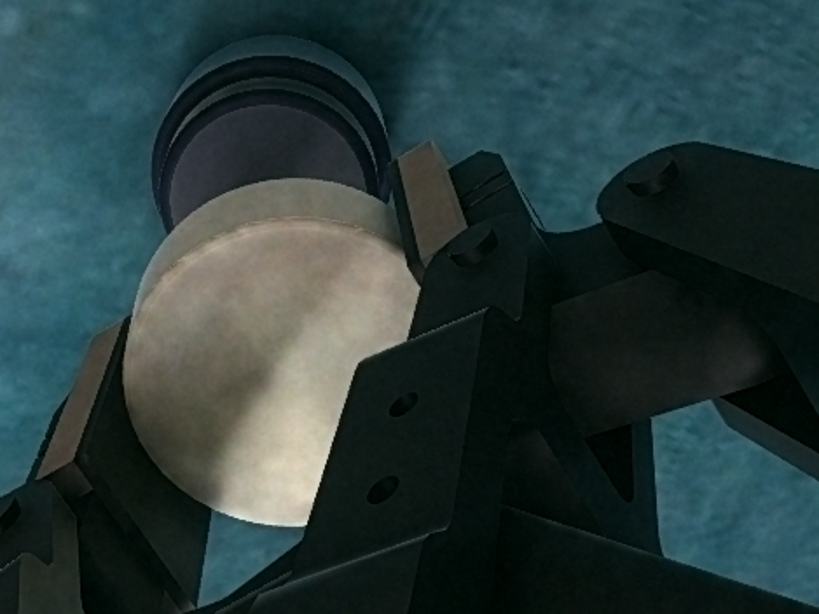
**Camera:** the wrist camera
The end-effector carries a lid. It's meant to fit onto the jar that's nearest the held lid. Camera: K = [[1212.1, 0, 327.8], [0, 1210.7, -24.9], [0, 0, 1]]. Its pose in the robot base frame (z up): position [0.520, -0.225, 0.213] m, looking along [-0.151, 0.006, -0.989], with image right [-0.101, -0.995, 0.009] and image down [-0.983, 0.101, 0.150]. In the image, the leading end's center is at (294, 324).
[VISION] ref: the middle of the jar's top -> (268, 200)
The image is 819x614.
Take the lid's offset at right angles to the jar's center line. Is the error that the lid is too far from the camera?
Yes
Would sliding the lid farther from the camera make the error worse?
Yes
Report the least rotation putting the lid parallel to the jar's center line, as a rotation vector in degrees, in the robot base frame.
[-2, 5, 0]
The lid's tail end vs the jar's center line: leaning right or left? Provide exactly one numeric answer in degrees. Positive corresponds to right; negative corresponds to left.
2
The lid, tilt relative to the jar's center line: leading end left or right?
left
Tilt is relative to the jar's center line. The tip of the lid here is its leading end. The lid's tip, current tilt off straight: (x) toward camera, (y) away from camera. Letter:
x
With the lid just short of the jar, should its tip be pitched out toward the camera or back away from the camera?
Back away from the camera
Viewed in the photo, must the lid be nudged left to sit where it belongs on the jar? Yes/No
Yes
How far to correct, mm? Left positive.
4.9 mm
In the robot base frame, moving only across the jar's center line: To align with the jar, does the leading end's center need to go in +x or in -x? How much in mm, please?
+x, 4.3 mm
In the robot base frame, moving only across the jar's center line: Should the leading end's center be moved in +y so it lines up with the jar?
yes
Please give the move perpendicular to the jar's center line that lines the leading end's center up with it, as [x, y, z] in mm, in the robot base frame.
[4.3, 4.2, 0.0]
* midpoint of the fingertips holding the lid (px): (302, 311)
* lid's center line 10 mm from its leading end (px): (295, 368)
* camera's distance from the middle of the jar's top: 19.1 cm
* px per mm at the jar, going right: 6.5
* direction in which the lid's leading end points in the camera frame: [-0.05, -0.23, 0.97]
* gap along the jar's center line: 35.8 mm
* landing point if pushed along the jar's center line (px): (298, 224)
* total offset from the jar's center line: 6.0 mm
